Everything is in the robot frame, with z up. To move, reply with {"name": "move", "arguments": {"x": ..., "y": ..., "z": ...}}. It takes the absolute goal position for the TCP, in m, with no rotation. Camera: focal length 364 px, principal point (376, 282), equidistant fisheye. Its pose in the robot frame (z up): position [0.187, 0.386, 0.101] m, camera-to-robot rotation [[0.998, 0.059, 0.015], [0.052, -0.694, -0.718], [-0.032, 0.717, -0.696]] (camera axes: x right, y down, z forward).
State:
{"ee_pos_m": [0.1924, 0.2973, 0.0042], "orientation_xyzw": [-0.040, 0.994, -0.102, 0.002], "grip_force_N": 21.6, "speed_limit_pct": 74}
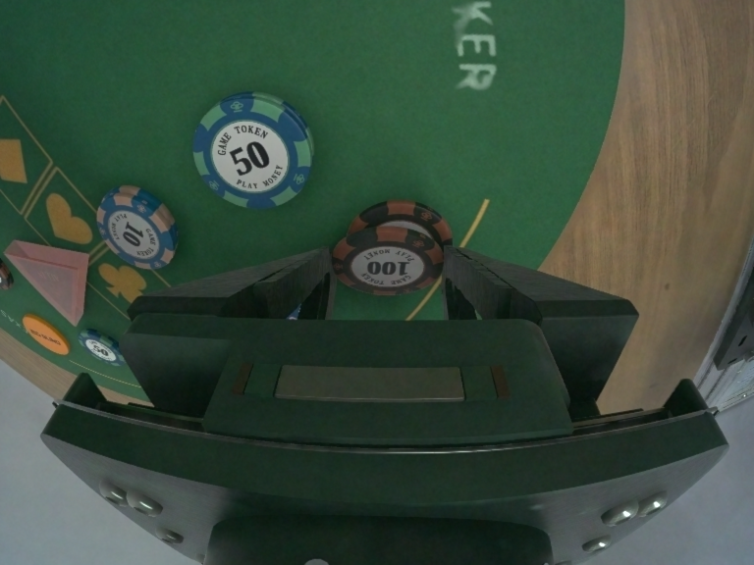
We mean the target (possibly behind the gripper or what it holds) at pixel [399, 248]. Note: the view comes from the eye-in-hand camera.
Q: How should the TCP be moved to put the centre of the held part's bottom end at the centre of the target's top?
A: {"name": "move", "arguments": {"x": 0.1966, "y": 0.2977, "z": -0.0024}}
